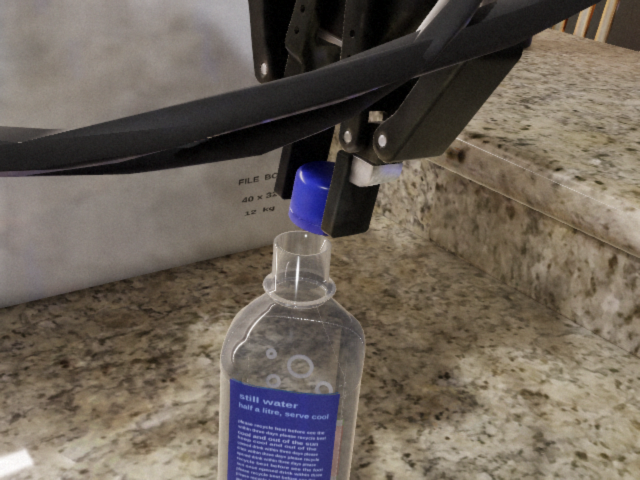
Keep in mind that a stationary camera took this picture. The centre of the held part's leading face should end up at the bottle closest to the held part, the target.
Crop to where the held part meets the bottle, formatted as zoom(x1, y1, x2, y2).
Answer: zoom(210, 120, 380, 290)
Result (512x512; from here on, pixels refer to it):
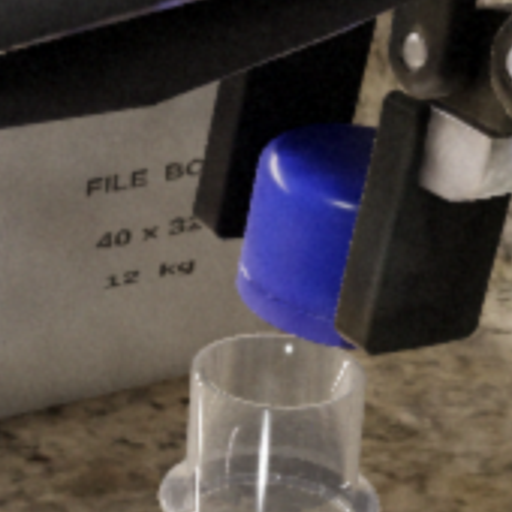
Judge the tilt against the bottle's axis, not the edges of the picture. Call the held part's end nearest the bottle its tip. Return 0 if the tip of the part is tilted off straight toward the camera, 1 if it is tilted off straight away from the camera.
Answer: 1
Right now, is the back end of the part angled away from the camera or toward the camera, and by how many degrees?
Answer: Toward the camera, 2 degrees
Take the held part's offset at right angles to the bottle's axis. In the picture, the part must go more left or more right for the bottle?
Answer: More left
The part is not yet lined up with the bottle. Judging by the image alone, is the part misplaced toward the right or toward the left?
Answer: Toward the right
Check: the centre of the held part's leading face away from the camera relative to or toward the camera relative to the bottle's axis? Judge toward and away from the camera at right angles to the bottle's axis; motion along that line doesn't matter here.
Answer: away
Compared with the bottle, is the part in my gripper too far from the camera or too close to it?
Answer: It's too far from the camera.
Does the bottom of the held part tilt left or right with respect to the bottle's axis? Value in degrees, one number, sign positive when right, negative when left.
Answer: -5
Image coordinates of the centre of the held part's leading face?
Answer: (340, 299)
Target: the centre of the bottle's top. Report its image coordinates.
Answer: (279, 371)
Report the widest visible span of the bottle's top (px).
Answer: 175 px
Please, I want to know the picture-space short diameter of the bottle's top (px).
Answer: 78 px
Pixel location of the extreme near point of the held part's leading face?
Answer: (337, 348)
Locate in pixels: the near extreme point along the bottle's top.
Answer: (275, 412)
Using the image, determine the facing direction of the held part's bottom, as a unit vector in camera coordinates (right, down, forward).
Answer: [-0.17, 0.86, 0.47]
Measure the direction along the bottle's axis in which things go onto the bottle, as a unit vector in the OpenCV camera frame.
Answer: [-0.08, 0.90, 0.44]
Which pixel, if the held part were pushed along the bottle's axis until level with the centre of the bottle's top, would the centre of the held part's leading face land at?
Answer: (335, 355)
